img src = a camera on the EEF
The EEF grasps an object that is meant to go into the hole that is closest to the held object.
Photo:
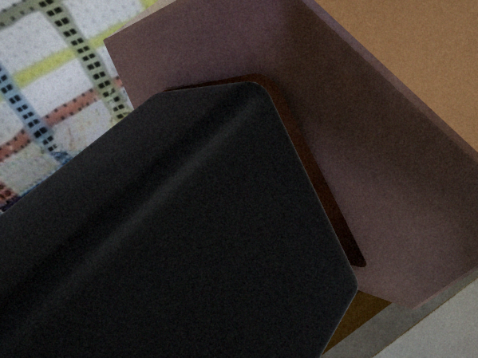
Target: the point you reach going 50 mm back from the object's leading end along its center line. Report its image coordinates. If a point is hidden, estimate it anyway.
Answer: (143, 328)

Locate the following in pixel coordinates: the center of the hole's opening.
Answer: (264, 182)

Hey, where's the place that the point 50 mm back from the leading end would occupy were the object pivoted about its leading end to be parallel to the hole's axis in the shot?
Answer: (154, 338)

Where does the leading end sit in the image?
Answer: (263, 186)

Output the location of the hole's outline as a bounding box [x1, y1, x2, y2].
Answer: [155, 70, 370, 270]

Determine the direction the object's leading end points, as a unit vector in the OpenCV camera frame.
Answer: [0.62, -0.66, 0.43]

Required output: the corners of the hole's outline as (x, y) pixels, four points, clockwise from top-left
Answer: (155, 91), (270, 70), (370, 270), (262, 237)

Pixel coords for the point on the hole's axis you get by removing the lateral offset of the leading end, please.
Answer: (259, 190)

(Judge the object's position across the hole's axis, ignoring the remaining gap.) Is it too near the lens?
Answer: Yes

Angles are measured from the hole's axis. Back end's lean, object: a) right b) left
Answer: b

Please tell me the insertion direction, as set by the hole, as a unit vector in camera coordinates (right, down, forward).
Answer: [0.56, -0.70, 0.44]

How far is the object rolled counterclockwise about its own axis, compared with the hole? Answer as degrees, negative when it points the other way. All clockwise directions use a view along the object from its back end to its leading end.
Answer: 0

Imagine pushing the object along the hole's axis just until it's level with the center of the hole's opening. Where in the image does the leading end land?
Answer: (268, 179)
